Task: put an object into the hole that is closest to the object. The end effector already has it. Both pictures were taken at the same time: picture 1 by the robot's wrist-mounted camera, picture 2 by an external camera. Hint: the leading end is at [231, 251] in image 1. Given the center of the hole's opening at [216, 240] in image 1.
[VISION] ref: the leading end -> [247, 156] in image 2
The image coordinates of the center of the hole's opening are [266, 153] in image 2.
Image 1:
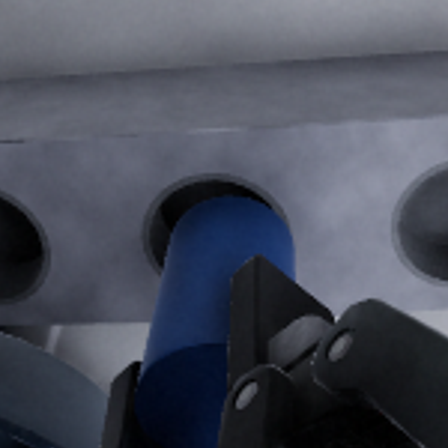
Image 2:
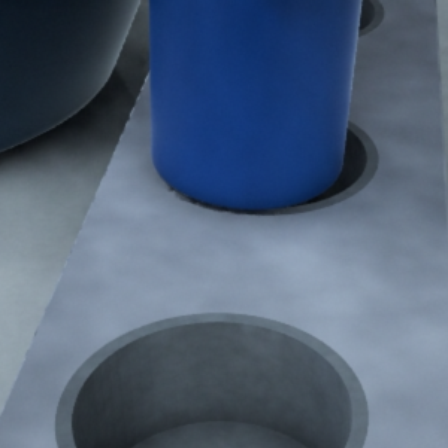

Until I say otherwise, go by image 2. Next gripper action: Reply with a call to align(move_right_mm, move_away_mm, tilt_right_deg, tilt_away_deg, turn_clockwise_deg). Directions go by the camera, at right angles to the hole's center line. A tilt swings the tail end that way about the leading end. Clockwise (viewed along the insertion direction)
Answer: align(3.0, 3.2, -3, 2, 0)
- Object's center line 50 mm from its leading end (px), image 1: [219, 377]
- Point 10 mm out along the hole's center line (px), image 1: [212, 262]
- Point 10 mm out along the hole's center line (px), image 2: [267, 96]
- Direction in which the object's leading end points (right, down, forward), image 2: [-0.08, 0.79, 0.61]
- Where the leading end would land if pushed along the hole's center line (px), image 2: [247, 163]
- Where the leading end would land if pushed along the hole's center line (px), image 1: [232, 248]
